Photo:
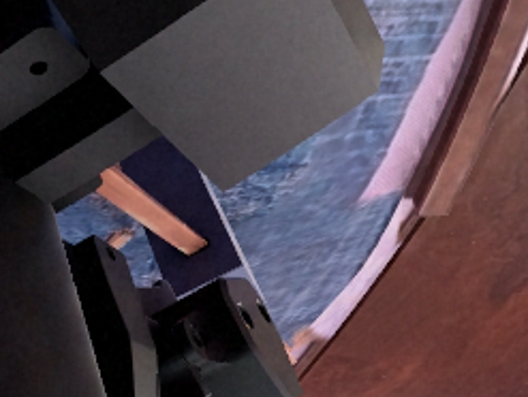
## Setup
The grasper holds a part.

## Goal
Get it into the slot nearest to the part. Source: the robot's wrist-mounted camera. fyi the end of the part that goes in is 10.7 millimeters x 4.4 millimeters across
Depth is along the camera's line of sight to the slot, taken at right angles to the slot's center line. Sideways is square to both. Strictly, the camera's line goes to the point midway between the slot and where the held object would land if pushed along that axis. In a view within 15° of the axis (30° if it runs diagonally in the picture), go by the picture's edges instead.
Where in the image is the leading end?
[198, 249]
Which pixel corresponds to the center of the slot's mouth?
[196, 247]
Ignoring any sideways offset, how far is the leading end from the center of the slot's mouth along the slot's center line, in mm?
2 mm
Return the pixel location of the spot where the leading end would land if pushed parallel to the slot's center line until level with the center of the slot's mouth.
[199, 250]
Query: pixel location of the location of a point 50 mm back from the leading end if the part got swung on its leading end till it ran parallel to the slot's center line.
[161, 194]
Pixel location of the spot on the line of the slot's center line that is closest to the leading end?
[195, 245]
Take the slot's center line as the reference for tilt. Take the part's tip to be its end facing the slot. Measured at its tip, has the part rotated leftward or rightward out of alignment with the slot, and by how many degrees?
Rightward, 9.1°
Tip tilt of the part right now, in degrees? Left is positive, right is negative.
-9.1°
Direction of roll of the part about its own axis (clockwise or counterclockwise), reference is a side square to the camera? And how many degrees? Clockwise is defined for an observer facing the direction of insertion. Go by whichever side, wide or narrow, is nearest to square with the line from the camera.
Clockwise, 24.2°
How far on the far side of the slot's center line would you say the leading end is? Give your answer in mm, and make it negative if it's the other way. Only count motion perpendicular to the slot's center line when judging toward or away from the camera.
-2
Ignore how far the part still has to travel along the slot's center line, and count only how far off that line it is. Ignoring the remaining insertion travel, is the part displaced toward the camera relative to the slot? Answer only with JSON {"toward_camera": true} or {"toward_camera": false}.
{"toward_camera": true}
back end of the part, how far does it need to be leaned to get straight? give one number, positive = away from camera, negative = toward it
+2.1°
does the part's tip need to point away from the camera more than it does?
no
